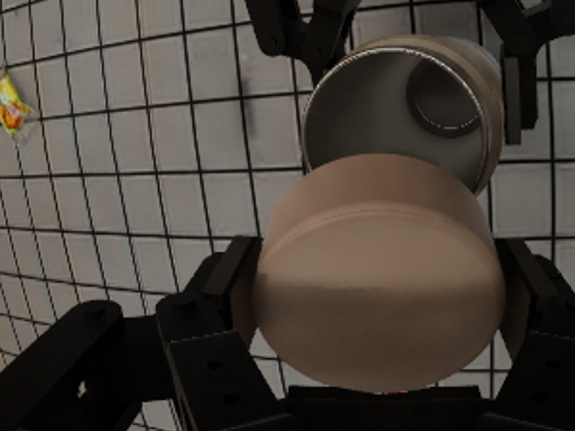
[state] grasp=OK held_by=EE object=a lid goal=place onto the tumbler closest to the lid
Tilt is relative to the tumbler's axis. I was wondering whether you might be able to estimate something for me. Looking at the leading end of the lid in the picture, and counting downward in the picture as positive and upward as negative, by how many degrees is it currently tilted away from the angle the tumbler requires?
-15°
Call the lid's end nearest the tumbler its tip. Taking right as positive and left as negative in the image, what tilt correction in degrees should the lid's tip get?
13°
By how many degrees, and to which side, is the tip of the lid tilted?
13° to the left
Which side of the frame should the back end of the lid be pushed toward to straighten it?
Left
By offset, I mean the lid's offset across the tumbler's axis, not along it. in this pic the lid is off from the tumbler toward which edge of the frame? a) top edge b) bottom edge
b
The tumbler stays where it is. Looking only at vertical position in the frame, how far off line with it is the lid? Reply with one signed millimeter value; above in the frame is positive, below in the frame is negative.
-29 mm
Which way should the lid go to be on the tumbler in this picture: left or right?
right
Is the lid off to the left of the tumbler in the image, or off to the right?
It's off to the left.
